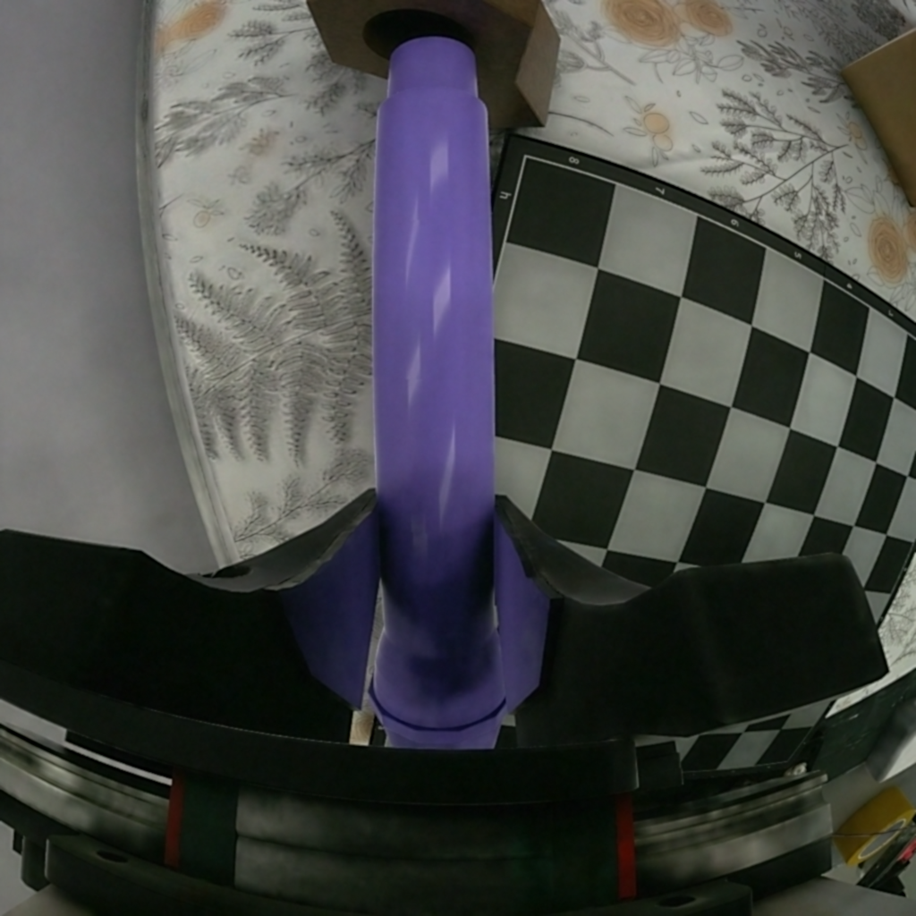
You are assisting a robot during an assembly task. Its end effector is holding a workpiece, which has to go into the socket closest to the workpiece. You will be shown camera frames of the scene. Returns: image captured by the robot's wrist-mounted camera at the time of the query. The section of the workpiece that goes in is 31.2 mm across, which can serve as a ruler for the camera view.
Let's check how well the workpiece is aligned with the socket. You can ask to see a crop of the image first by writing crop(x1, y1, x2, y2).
crop(180, 0, 710, 530)
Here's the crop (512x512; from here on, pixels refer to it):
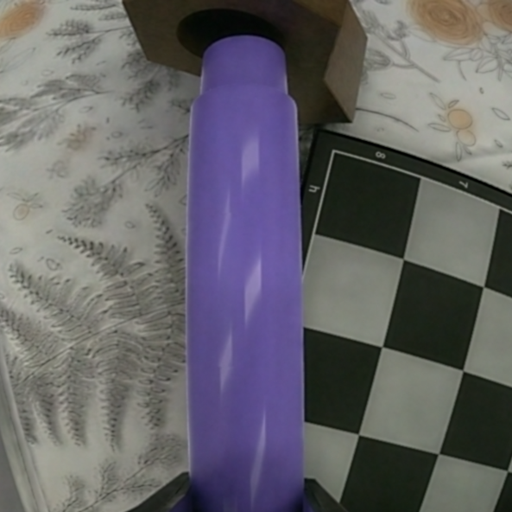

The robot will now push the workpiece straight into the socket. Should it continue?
Not yet. Swing the workpiece's back end 11° to the left and 3° away from the viewer, pivoting on its leading end. Move the workpiece 5.2 mm to the left and 1.9 mm away from the viewer. Then push it straight in.

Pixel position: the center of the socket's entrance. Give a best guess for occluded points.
[231, 40]

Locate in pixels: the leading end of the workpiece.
[244, 55]

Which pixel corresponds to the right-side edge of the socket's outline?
[285, 52]

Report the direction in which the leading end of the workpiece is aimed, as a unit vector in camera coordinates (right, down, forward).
[-0.01, -0.97, -0.23]

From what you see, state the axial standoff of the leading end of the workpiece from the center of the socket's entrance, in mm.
6.3 mm

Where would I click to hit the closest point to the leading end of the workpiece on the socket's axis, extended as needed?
[226, 55]

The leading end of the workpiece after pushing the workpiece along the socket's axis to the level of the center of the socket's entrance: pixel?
[248, 40]
